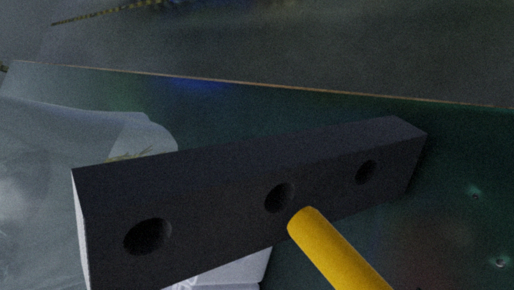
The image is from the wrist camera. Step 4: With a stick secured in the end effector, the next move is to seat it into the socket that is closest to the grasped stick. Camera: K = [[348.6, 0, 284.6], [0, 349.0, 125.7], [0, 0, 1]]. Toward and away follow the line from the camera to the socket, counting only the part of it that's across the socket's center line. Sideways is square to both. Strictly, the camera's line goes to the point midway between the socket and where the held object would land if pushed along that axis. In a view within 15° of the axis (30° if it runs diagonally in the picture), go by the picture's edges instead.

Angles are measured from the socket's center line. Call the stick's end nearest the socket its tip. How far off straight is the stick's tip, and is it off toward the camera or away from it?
12°, toward the camera

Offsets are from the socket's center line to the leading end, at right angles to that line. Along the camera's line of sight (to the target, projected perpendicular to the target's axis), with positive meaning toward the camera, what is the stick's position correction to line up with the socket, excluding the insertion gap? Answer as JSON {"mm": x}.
{"mm": 2.4}

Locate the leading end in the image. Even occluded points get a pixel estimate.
(299,218)

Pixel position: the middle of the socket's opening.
(280,197)

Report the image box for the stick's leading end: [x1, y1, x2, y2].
[286, 205, 312, 231]

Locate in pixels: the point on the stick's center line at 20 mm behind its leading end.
(329,251)

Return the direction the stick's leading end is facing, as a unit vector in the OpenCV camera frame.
[-0.62, -0.57, 0.54]

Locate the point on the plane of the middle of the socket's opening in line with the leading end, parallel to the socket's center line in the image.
(282,199)
